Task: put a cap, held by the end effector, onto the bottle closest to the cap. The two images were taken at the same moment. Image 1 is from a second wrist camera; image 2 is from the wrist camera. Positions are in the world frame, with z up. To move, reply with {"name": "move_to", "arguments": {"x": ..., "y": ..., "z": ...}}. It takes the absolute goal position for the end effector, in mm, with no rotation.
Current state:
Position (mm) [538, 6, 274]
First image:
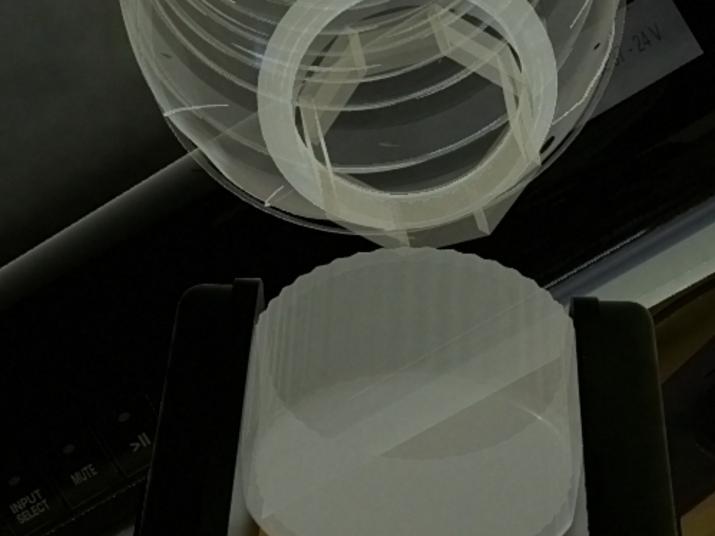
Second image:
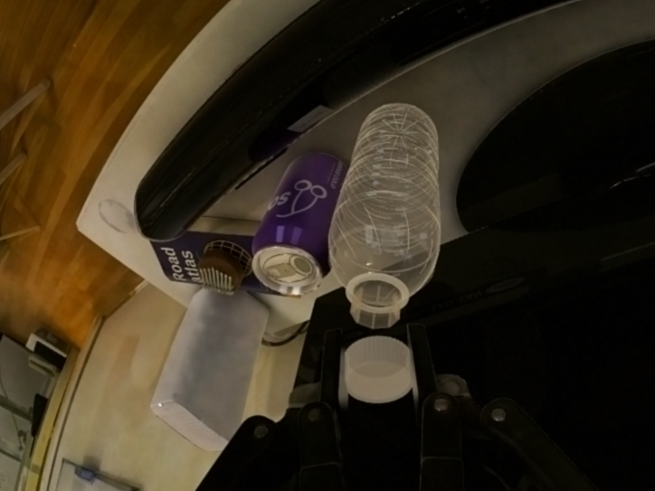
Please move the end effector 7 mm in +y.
{"name": "move_to", "arguments": {"x": 538, "y": 13, "z": 274}}
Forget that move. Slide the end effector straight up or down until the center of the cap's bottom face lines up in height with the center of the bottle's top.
{"name": "move_to", "arguments": {"x": 538, "y": 6, "z": 247}}
